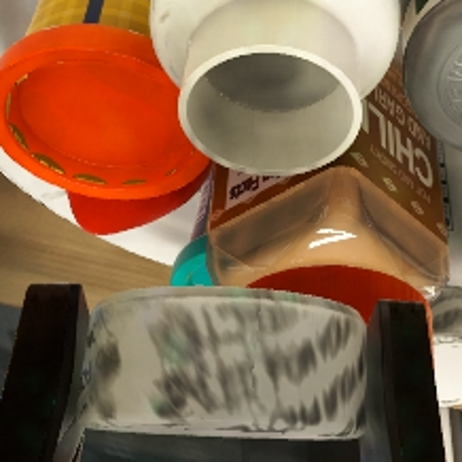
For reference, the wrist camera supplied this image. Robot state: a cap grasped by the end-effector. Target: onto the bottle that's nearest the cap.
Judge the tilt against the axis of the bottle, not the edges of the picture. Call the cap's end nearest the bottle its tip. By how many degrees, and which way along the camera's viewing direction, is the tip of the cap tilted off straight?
20° toward the camera
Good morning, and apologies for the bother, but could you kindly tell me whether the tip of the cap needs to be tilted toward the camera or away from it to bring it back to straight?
Away
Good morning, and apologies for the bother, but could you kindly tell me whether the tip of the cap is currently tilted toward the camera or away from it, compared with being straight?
Toward
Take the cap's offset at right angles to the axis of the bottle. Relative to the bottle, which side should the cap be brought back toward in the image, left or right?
Right
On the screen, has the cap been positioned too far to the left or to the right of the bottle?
It has been positioned too far to the left.
